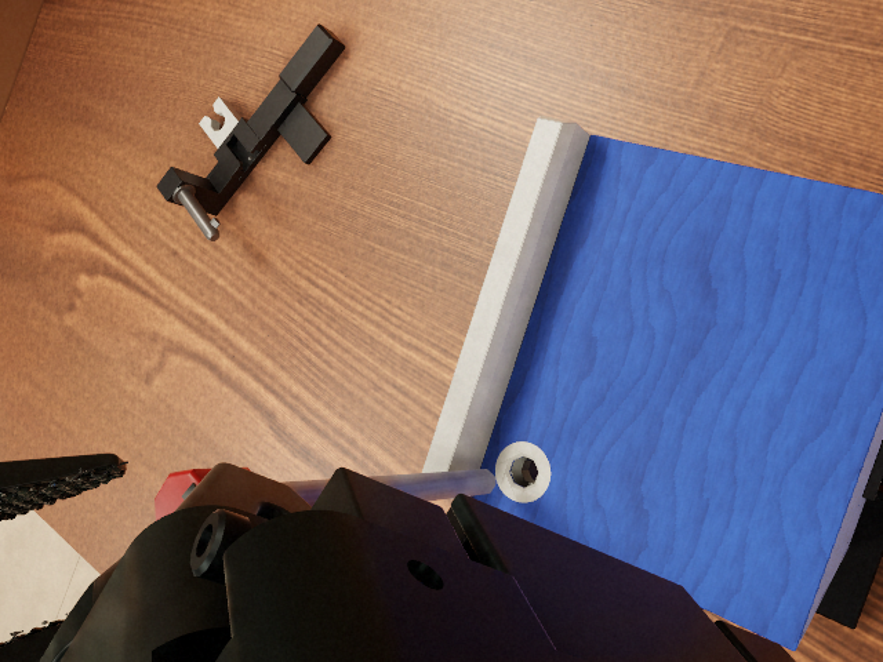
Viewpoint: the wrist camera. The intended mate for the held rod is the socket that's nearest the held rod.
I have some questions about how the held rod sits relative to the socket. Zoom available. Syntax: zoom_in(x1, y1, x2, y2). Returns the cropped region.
zoom_in(440, 400, 590, 550)
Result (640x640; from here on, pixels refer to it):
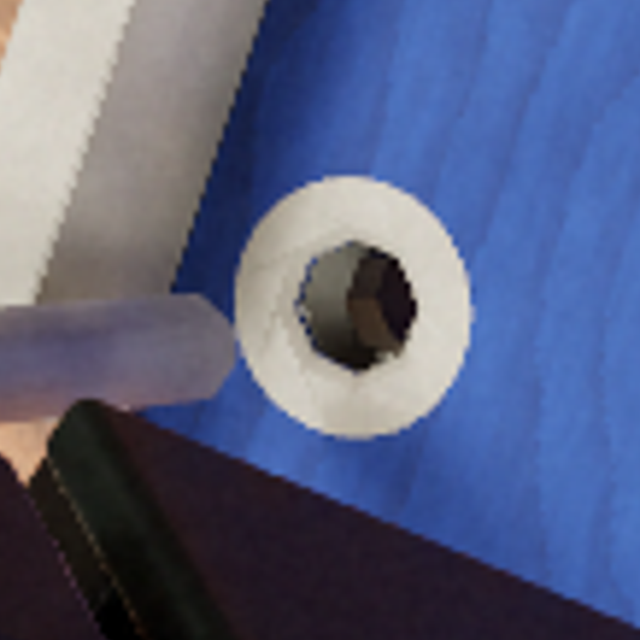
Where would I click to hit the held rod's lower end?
x=217, y=345
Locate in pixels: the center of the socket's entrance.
x=350, y=306
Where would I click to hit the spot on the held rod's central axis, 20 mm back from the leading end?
x=84, y=358
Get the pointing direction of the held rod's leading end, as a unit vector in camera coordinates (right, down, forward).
[0.47, 0.12, 0.87]
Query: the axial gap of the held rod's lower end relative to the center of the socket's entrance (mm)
9.7
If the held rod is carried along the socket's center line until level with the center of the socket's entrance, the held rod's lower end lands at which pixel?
x=276, y=337
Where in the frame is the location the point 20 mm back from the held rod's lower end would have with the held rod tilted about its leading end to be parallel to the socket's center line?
x=80, y=364
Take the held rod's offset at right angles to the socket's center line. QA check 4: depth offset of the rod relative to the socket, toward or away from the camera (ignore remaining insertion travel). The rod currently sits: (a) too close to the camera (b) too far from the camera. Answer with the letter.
b
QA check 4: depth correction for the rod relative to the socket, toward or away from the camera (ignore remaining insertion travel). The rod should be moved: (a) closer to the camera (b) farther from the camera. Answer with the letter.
a
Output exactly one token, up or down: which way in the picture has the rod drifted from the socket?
down
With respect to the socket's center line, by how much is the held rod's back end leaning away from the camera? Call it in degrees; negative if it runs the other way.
-1
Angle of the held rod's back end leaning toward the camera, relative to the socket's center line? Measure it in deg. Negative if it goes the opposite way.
1
